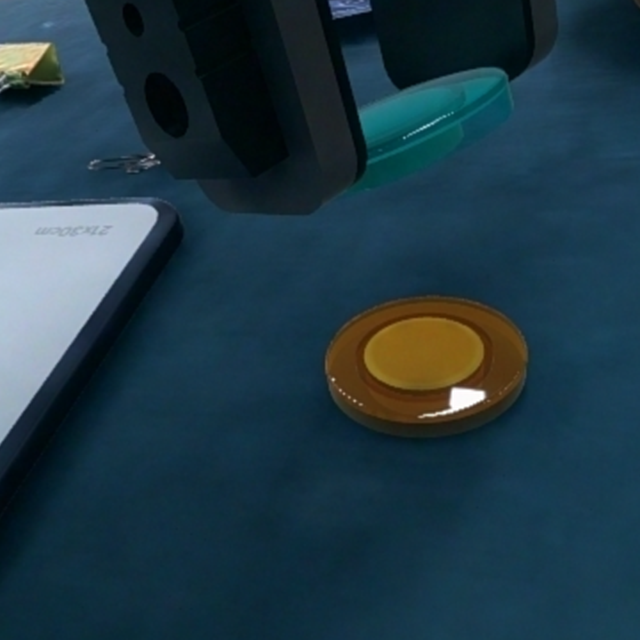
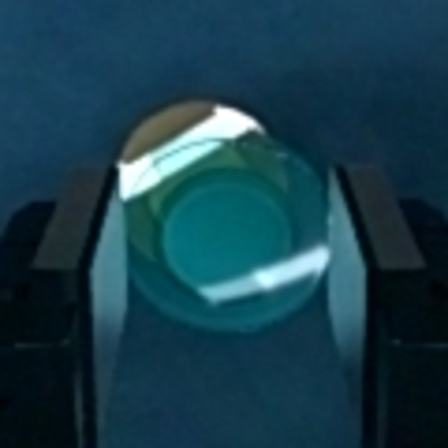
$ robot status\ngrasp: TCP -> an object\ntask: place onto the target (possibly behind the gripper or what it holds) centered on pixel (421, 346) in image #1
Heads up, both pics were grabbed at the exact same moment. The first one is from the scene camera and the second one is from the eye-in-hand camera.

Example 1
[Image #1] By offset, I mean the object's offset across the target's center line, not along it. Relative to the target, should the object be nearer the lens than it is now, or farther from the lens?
Farther

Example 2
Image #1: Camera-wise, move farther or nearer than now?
Farther

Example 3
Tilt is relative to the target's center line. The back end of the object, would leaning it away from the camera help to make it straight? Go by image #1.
No

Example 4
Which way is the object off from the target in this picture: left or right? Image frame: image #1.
left

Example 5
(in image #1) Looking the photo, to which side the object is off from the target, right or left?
Left

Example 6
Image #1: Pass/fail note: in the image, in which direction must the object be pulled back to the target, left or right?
Right

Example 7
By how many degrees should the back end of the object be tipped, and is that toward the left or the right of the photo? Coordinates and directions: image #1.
14°, toward the right.
